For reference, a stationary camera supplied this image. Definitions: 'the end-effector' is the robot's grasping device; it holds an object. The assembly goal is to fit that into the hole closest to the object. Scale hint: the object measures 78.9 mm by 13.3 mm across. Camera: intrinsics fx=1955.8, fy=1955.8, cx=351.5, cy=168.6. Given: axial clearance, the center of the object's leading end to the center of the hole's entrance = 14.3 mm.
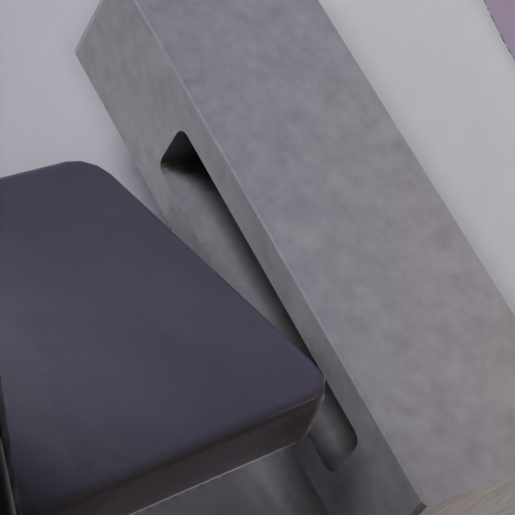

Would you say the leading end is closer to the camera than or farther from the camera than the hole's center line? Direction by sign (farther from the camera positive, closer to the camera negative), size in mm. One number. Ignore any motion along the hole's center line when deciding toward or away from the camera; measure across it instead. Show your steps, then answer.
Leading end at (203, 287), hole at (254, 296)
Gap along the axis ≈ 14.3 mm
Pushed straight in, it lands at (260, 273)
Its miss has a component of 11.4 px closer to the camera
Scale that way ≈ 2.77 px/mm
Offset = 11.4 / 2.77 = 4.1 mm
=> -4.1

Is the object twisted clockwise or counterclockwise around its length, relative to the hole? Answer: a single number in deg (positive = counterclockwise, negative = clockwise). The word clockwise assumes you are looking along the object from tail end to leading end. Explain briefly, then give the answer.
Across its leading end, its midline runs from (94, 184) to (322, 399)
Matched to the hole, that would run from (110, 151) to (302, 431)
So it's rolled about 16° counterclockwise
=> 16

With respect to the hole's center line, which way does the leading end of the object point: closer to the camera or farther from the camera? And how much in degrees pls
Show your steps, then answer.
Leading end at (203, 287)
30 mm back along its center line: (90, 324)
If it were straight, that would be at (76, 318)
The difference has a component of 11.2 px closer to the camera
At about 2.62 px/mm, that's 11.2 / 2.62 = 4.3 mm
Its tail end leans asin(4.3 / 30) = 8° that way, so its leading end points farther from the camera
=> 8° farther

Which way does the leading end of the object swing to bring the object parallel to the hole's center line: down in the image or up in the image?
Down

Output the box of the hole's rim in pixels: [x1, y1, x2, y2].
[157, 125, 361, 476]

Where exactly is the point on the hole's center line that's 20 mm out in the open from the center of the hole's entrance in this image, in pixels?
(174, 316)

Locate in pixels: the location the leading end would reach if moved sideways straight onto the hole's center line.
(197, 310)
